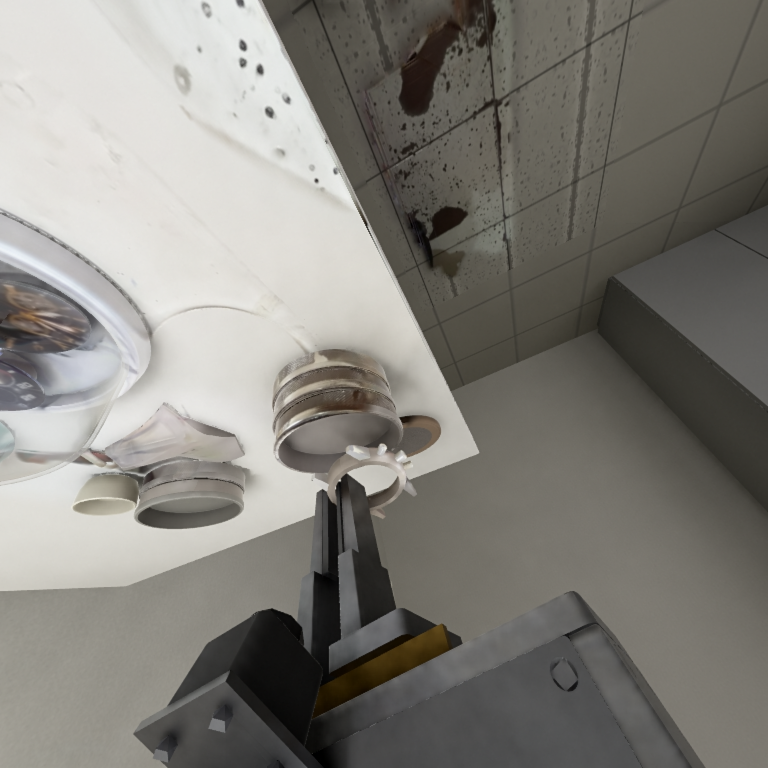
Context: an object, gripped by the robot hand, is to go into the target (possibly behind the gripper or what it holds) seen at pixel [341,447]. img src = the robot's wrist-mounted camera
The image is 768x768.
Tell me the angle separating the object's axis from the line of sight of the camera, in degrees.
49
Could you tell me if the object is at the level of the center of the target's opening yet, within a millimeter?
no
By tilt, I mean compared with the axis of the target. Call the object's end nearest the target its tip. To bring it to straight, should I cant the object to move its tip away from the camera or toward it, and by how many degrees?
Tip toward the camera, 20°
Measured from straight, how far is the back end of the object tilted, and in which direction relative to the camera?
20°, toward the camera
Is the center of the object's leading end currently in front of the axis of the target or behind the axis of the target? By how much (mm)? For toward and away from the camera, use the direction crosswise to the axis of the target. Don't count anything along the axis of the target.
4.1 mm behind
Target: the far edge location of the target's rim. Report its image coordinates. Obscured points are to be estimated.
(346, 470)
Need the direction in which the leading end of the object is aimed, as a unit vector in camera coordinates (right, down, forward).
[-0.19, -0.53, 0.83]
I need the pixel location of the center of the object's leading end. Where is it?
(365, 474)
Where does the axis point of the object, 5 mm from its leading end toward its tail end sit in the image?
(366, 481)
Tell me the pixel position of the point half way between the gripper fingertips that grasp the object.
(340, 491)
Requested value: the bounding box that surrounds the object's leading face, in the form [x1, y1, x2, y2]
[326, 446, 402, 499]
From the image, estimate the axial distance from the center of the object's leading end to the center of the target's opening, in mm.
15.7
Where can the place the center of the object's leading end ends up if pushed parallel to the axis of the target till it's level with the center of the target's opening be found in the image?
(360, 446)
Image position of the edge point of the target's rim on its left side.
(279, 459)
